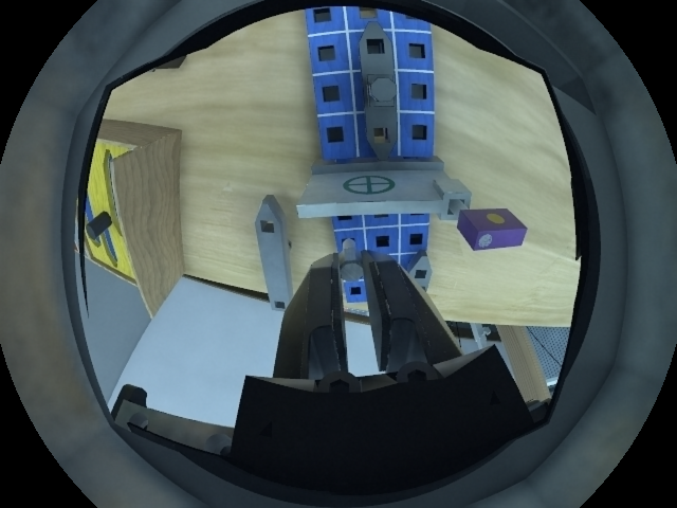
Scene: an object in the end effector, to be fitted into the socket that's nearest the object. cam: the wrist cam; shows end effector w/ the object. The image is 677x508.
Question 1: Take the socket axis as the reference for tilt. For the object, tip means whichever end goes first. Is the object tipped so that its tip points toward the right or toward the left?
Its tip points toward the left.
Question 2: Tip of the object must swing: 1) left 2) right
2
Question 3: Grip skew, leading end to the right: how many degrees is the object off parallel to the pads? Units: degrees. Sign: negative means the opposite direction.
2
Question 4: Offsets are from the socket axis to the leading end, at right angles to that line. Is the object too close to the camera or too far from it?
Too far
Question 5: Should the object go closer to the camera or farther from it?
Closer
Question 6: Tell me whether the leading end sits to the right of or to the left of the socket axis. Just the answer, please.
right
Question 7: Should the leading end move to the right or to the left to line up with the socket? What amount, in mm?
left, 3.8 mm
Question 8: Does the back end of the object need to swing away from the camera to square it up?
Yes
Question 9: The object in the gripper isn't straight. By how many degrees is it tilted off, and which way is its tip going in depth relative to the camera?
7°, tip away from the camera
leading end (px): (348, 241)
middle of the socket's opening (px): (344, 214)
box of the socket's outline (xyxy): [336, 207, 351, 220]
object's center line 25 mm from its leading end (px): (351, 270)
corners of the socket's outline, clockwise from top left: (336, 208), (350, 207), (351, 219), (338, 220)
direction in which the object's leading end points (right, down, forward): [-0.01, -0.51, 0.86]
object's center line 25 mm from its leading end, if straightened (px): (346, 275)
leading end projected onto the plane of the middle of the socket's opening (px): (350, 216)
